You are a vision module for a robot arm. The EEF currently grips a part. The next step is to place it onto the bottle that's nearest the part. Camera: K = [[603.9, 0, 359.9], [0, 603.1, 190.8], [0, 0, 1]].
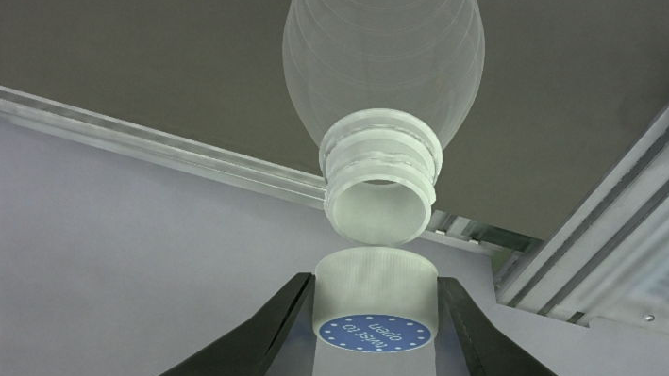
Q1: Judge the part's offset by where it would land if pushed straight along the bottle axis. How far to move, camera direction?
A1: 15 mm toward the camera.
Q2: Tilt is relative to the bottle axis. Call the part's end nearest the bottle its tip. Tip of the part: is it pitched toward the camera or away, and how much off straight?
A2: Toward, 13.9°
